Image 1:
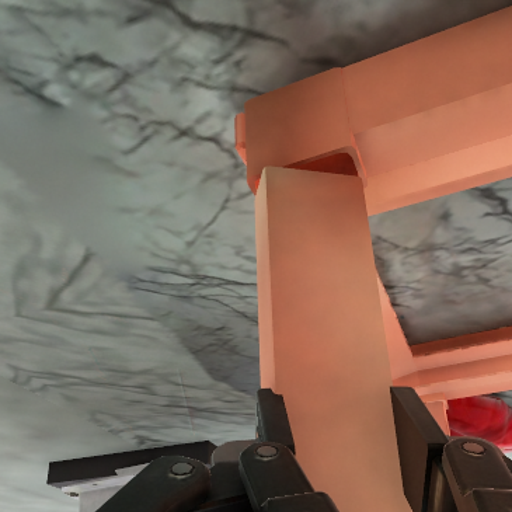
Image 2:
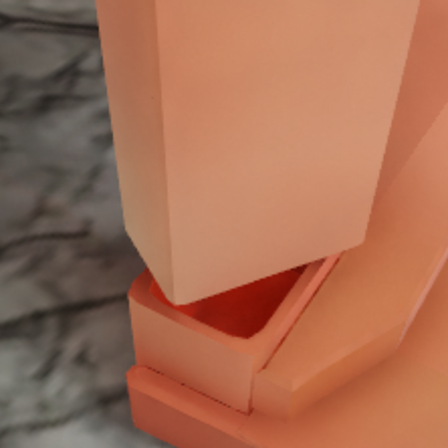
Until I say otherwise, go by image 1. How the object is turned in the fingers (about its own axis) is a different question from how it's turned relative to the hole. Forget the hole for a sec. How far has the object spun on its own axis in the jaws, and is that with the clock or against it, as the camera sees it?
8.4 degrees with the clock
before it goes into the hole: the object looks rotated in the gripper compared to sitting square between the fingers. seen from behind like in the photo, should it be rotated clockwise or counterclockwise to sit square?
counterclockwise
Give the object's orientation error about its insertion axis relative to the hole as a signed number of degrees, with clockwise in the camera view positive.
33.5°
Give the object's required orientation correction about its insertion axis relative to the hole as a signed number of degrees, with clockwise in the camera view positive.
-33.5°
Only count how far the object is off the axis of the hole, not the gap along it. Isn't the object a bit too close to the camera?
Yes
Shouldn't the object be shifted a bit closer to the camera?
No
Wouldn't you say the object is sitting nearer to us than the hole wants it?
Yes
